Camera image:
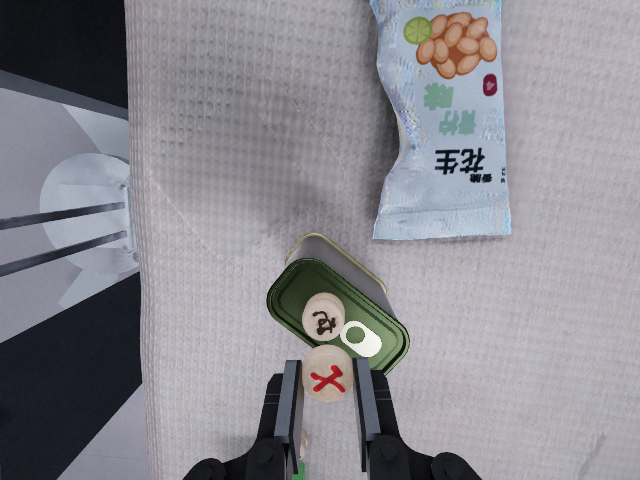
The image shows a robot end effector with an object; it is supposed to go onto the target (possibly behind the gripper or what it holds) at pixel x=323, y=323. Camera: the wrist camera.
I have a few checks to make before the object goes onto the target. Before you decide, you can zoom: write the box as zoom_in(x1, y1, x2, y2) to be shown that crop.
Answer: zoom_in(260, 260, 410, 410)
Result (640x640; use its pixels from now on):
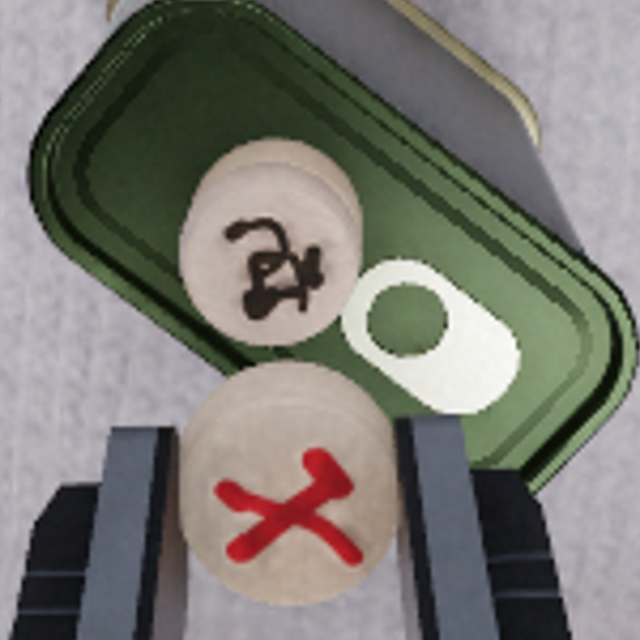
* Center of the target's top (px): [269, 270]
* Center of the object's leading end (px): [289, 456]
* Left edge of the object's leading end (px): [182, 453]
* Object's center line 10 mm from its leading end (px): [288, 506]
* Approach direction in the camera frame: [0.03, -0.20, 0.98]
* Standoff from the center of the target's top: 33.9 mm
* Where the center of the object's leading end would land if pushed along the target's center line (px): [290, 310]
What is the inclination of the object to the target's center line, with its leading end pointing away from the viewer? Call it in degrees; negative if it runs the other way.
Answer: 4
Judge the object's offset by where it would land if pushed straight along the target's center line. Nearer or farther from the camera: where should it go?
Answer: nearer
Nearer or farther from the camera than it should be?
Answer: farther
